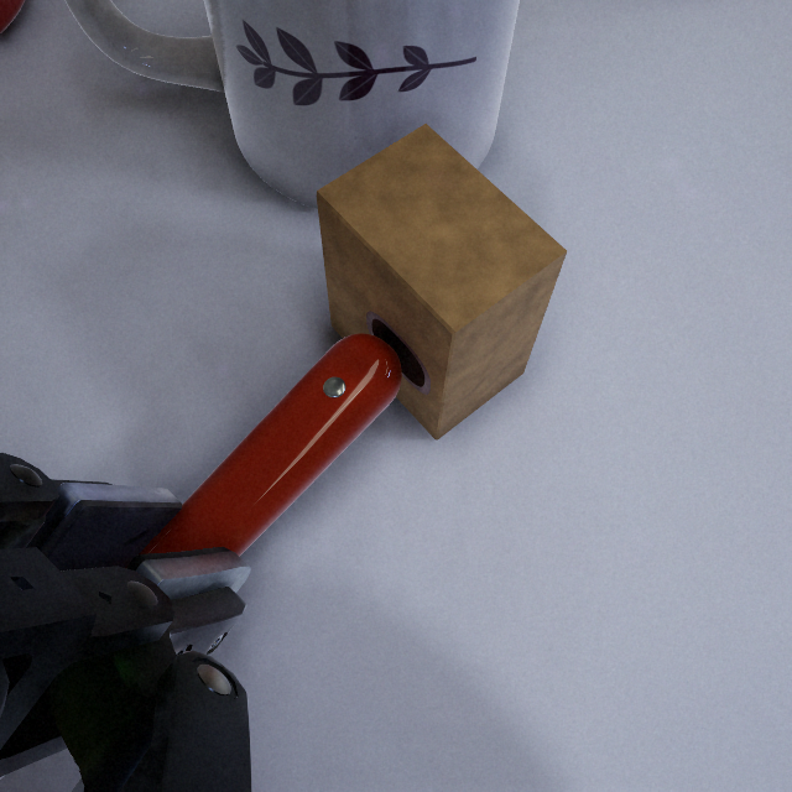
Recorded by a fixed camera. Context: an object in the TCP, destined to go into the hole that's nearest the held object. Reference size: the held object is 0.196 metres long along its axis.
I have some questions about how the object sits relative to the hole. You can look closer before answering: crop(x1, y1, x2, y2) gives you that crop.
crop(170, 200, 580, 610)
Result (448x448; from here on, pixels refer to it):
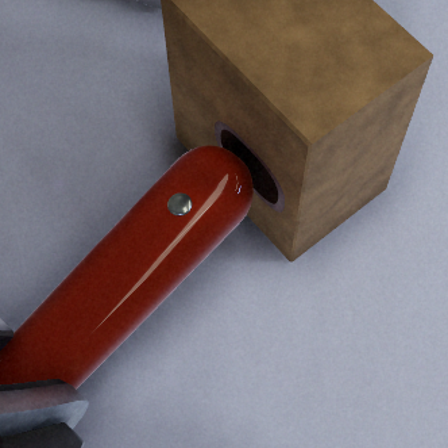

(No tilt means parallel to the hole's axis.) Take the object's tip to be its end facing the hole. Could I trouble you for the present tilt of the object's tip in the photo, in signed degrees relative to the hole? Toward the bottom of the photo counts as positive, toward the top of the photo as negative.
-10°

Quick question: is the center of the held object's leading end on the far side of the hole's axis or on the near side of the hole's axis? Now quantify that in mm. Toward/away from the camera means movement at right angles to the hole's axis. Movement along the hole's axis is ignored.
Near side, 2.1 mm

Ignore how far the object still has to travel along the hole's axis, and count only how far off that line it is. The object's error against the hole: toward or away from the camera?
Toward

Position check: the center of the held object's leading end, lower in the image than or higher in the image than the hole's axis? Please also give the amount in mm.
Higher, 2.4 mm

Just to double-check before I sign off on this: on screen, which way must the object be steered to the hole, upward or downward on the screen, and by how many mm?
Downward, 2.4 mm
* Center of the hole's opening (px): (248, 166)
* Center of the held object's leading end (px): (238, 160)
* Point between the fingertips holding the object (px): (17, 399)
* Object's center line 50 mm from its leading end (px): (65, 340)
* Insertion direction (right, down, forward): [0.77, -0.57, 0.29]
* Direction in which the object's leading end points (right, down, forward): [0.66, -0.71, 0.26]
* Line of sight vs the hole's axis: 71°
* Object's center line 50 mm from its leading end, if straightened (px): (35, 305)
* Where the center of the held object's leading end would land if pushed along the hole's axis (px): (244, 155)
